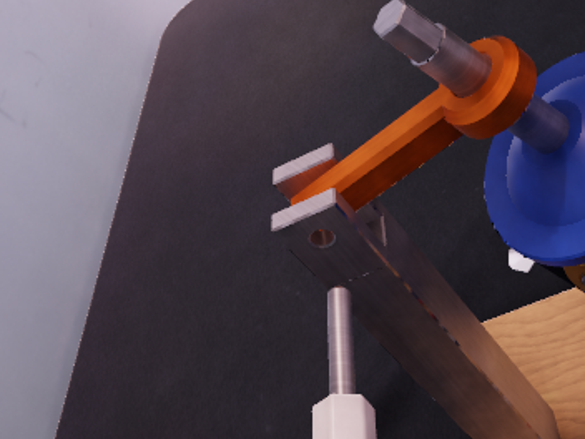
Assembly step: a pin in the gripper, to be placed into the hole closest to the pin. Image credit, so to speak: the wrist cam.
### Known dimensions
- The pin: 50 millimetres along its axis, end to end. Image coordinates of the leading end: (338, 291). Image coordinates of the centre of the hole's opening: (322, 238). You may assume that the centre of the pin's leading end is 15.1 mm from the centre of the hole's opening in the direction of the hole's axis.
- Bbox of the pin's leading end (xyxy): [327, 284, 350, 297]
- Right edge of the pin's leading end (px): (350, 290)
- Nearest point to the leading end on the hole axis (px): (323, 287)
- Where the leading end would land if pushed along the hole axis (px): (336, 242)
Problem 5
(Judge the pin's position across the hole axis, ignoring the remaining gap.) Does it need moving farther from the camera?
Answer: No.
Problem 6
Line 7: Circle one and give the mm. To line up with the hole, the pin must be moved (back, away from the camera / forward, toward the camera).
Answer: Forward, toward the camera, 1.8 mm
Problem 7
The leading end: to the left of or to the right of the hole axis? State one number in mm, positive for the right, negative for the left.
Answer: 3.9
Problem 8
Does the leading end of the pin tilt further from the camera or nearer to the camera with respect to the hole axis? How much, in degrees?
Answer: Nearer, 5°
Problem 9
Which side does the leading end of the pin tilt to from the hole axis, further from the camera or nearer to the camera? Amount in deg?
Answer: Nearer, 5°
